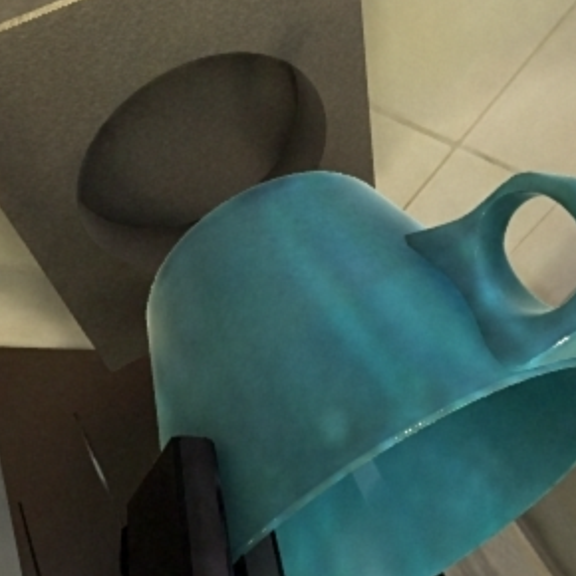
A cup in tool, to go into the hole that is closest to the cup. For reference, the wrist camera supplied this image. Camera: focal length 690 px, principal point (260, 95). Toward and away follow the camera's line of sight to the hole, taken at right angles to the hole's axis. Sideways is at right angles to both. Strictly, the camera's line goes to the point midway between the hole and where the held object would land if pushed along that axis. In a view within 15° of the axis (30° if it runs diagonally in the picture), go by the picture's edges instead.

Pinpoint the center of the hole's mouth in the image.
(212, 169)

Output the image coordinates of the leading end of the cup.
(273, 268)

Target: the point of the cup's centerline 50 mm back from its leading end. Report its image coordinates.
(379, 451)

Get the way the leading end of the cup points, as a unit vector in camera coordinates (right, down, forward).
[-0.42, -0.56, 0.71]

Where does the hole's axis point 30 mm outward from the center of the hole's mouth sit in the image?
(259, 243)

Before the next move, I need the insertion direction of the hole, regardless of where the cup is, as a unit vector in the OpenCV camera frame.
[-0.44, -0.56, 0.70]

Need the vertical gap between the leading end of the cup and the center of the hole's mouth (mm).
35.3 mm

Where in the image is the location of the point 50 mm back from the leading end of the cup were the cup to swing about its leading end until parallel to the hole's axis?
(385, 448)

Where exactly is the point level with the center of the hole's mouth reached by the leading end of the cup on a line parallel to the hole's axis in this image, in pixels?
(217, 179)

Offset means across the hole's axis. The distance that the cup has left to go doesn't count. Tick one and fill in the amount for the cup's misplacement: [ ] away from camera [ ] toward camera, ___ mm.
Away from camera, 4.8 mm

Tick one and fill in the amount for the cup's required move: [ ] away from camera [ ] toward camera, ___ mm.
Toward camera, 4.8 mm

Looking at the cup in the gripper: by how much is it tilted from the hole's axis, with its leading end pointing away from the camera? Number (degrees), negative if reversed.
1
